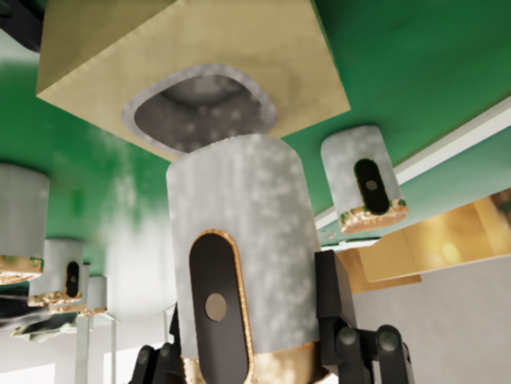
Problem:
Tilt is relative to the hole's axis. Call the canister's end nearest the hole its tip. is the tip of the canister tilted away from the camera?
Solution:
no
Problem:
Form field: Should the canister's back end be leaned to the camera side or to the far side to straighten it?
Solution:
The back end should be leaned 3.6° to the camera side.
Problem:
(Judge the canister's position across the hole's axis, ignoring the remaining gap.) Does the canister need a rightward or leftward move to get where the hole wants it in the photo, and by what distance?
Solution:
Leftward, 11 mm
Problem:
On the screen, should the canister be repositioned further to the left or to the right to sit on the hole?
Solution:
It should be repositioned further to the left.
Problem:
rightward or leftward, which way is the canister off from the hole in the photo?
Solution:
rightward
